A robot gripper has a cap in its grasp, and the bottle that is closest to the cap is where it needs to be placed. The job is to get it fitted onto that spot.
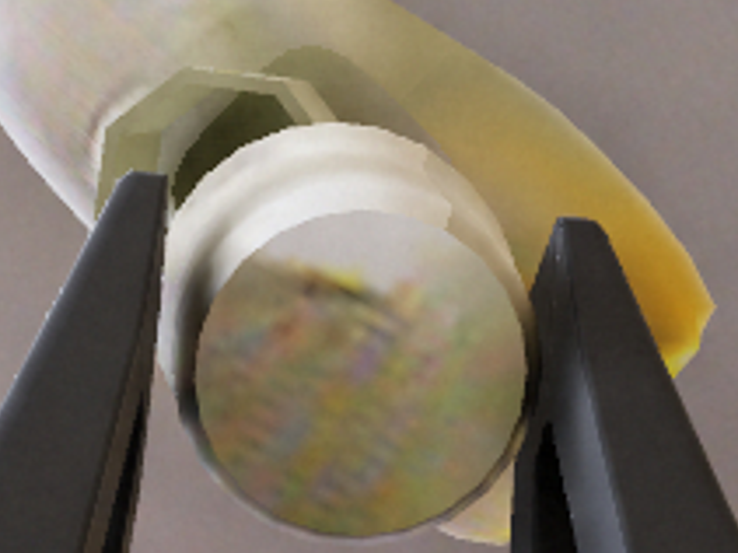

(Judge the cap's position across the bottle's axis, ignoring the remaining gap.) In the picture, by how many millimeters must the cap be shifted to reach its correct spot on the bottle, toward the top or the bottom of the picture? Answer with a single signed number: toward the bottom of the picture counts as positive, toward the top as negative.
-7.7 mm
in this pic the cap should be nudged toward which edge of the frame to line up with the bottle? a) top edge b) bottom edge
a
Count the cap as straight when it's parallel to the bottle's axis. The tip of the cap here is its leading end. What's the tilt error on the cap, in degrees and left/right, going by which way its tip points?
10° left
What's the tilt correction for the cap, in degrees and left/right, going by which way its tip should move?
10° right
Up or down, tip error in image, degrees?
Up 4°
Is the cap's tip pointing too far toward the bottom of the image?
No
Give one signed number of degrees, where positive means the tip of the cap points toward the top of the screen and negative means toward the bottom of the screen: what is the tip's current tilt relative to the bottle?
4
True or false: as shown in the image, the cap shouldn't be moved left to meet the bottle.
False
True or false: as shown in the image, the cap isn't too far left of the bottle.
True
